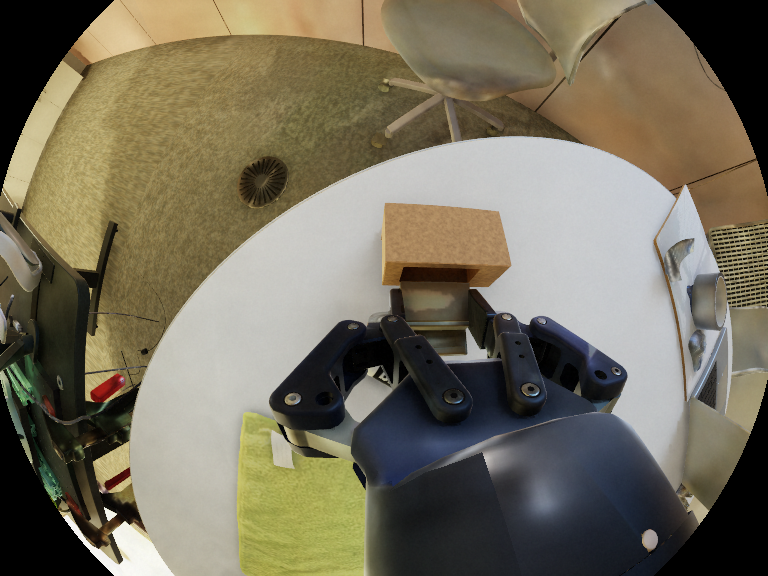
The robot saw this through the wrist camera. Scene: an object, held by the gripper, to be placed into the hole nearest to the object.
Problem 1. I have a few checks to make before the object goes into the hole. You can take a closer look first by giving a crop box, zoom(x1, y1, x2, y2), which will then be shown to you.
zoom(370, 240, 530, 400)
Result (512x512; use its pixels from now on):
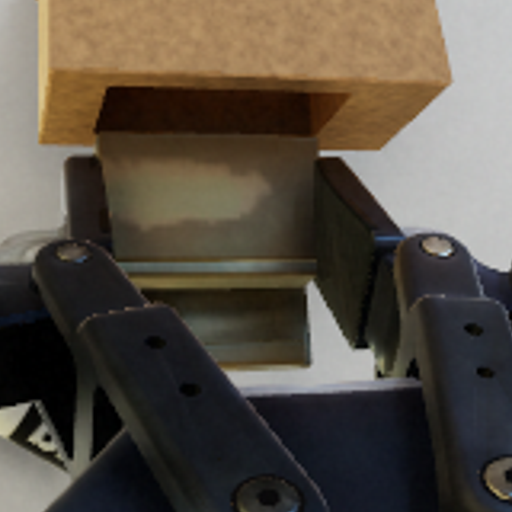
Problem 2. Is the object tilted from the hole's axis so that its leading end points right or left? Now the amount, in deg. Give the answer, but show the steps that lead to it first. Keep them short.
Leading end at [200, 150]
30 mm back along its center line: [210, 300]
If it were straight, that would be at [210, 301]
The difference has a component of 0.4 px right
At about 5.35 px/mm, that's 0.4 / 5.35 = 0.1 mm
Its back end leans asin(0.1 / 30) = 0° that way
Answer: 0 degrees
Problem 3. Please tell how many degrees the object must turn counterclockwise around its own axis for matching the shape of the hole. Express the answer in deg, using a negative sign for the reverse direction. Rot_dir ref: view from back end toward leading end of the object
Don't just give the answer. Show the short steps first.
Across its leading end, its midline runs from [92, 149] to [303, 152]
Matched to the hole, that would run from [92, 148] to [302, 153]
So it's rolled about 1° counterclockwise
Answer: -1
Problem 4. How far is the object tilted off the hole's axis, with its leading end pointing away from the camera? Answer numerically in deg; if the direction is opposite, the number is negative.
2
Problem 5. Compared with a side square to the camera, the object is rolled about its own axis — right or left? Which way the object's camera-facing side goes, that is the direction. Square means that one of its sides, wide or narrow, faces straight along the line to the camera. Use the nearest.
right
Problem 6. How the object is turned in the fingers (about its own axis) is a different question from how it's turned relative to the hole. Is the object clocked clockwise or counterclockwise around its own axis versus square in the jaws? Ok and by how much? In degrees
1 degree clockwise
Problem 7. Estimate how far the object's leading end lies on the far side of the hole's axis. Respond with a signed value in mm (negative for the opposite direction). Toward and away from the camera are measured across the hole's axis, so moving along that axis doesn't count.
9.4
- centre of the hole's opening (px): [220, 114]
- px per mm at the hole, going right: 5.3
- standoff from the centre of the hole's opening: 3.5 mm
